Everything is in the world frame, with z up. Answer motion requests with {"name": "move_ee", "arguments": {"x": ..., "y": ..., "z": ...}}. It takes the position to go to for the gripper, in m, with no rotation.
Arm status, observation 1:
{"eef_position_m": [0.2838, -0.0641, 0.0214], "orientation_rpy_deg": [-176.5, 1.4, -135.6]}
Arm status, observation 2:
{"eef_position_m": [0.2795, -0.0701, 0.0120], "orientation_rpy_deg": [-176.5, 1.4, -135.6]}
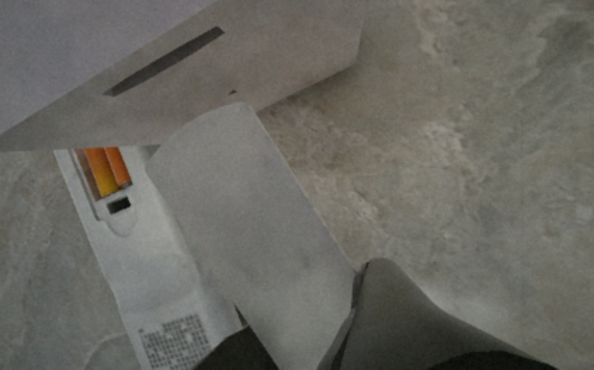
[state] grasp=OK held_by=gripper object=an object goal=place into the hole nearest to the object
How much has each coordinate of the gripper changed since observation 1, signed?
[-0.0043, -0.0060, -0.0094]
